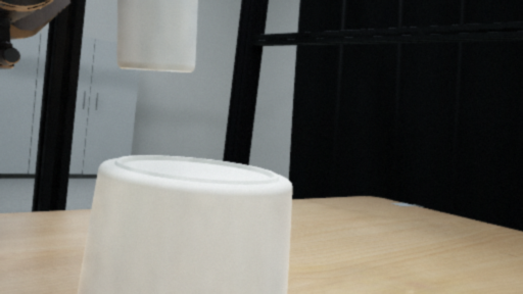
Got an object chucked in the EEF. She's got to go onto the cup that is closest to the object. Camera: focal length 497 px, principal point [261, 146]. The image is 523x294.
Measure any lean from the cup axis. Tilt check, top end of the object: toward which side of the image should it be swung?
Right
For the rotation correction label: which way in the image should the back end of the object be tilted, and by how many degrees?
Right, 4°
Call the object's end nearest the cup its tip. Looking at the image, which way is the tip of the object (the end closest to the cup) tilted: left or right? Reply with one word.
right
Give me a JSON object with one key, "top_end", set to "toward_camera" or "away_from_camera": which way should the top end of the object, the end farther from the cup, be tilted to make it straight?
{"top_end": "away_from_camera"}
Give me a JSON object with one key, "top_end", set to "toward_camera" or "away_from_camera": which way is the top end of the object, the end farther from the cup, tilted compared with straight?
{"top_end": "toward_camera"}
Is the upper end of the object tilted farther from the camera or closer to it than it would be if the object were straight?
closer
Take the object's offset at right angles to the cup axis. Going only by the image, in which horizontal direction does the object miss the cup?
Leftward
